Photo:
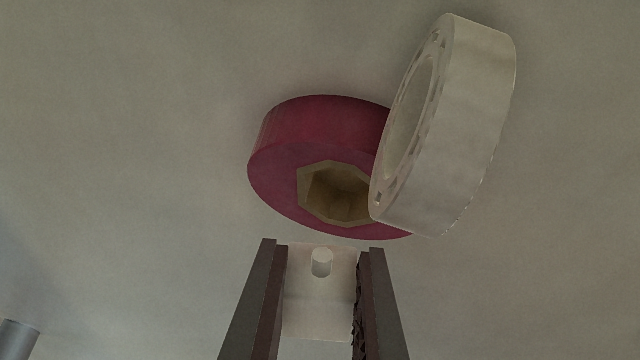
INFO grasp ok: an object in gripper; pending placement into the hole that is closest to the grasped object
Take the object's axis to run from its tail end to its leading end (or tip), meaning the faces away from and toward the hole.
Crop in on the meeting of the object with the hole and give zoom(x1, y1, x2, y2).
zoom(230, 130, 460, 360)
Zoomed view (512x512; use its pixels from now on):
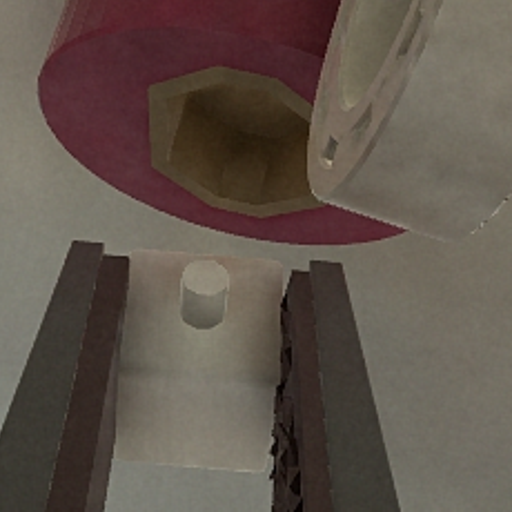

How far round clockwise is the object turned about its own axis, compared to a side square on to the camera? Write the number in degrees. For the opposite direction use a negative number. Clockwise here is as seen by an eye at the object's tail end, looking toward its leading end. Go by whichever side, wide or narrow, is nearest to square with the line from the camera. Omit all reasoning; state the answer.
1

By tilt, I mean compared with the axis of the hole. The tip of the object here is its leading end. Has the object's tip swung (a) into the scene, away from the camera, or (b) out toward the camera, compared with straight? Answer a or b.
a

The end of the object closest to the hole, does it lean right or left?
It leans left.

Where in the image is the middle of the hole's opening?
(241, 148)

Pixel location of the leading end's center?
(202, 300)

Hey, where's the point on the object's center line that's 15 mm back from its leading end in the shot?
(193, 408)

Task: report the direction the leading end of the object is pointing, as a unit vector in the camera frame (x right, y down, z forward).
[0.06, -0.67, 0.74]

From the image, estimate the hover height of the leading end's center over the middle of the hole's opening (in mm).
20 mm

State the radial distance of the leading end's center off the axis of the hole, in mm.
0 mm
